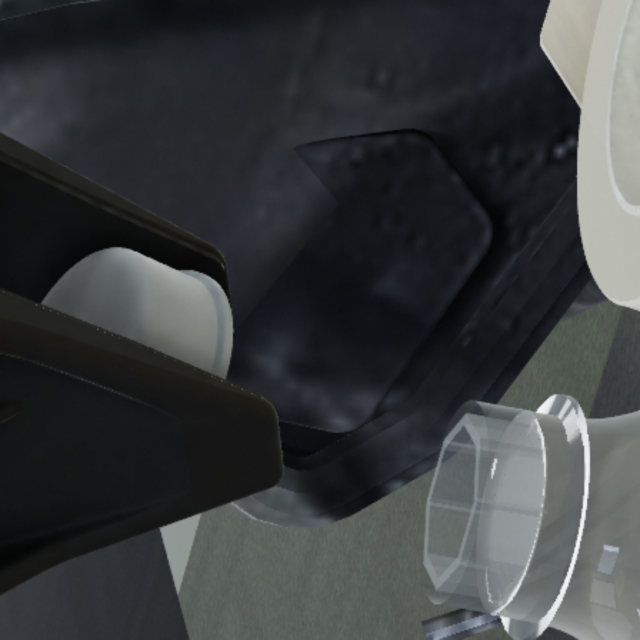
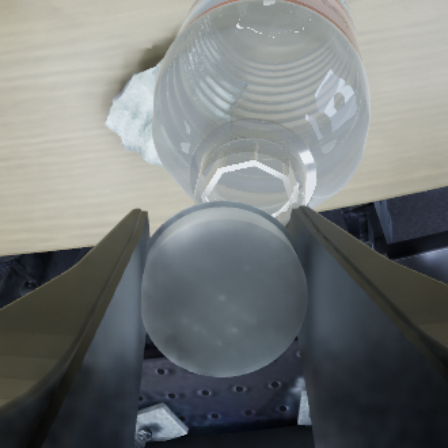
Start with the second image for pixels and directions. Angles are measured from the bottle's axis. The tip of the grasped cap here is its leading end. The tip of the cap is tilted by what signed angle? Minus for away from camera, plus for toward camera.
-22.8°
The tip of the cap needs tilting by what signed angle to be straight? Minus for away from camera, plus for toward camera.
+22.8°
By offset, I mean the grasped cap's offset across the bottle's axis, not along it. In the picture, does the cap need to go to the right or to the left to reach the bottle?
It needs to go to the right.
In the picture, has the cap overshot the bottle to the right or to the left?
It has overshot to the left.
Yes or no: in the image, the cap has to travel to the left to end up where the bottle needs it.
No
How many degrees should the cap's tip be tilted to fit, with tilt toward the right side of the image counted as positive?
5.6°
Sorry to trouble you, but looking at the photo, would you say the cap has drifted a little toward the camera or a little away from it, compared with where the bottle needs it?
toward
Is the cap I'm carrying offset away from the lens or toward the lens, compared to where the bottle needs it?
It's offset toward the lens.
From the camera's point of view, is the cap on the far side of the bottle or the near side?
The near side
